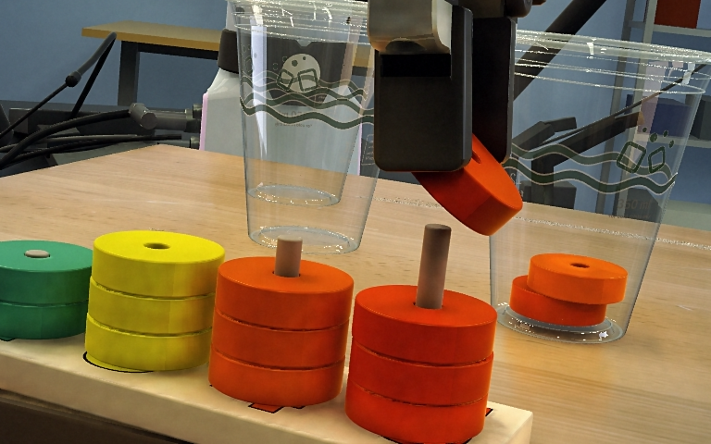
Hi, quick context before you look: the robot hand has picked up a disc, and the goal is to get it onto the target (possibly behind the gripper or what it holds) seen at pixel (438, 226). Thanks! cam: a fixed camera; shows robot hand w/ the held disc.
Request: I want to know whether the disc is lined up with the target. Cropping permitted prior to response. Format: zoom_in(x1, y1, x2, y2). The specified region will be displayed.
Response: zoom_in(350, 60, 560, 270)
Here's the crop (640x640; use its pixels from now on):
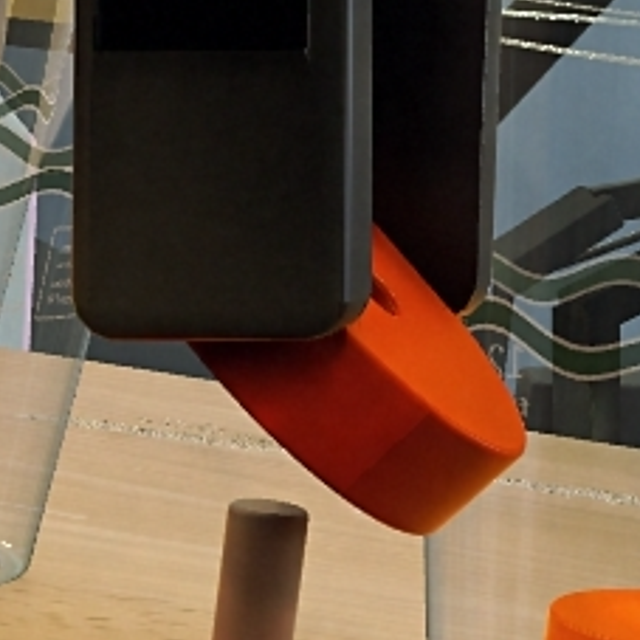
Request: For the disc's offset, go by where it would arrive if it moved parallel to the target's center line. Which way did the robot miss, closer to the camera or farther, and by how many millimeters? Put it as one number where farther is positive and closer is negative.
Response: -7.8 mm
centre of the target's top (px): (269,505)
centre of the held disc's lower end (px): (278,365)
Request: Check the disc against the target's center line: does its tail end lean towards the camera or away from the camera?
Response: towards
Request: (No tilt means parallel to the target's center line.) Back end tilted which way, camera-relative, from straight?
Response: Toward the camera.
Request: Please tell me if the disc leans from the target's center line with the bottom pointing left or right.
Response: left
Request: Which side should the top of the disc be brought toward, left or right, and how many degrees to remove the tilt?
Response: Left, 39°
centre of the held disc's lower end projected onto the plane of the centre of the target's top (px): (258,523)
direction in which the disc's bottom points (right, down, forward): [-0.69, 0.65, 0.31]
